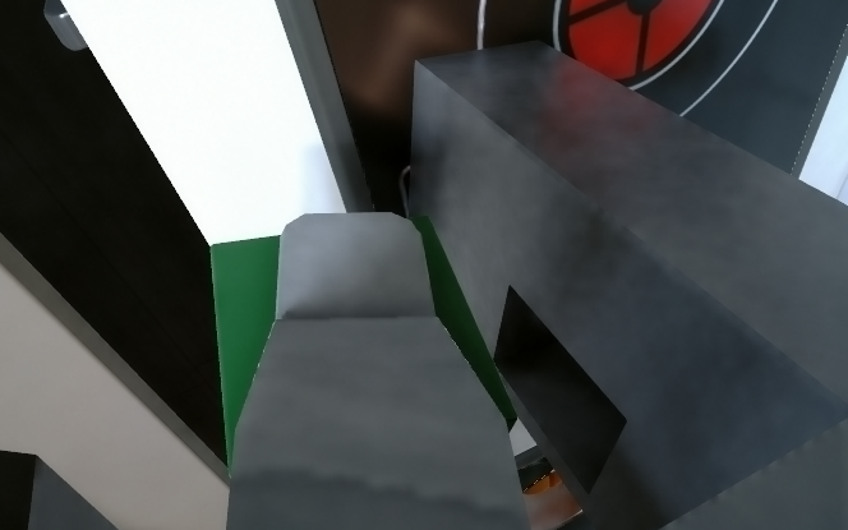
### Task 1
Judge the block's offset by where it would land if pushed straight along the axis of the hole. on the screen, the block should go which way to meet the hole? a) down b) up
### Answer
a
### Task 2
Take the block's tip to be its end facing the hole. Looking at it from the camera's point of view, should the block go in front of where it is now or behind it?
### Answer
behind
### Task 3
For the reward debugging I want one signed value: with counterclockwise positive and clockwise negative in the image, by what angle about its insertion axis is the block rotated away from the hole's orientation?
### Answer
-9°
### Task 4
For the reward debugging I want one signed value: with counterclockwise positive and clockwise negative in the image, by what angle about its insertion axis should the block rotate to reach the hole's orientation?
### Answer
9°
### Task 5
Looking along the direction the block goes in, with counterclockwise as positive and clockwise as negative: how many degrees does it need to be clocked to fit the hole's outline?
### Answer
9°
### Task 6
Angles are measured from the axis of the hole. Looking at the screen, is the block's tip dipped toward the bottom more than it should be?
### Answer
Yes
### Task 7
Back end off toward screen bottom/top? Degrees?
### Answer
Toward screen top, 7°
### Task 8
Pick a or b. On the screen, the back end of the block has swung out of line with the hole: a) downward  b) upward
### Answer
b
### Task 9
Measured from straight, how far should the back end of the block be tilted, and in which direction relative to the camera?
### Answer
3°, toward the camera
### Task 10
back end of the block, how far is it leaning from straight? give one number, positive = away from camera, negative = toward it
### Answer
+3°
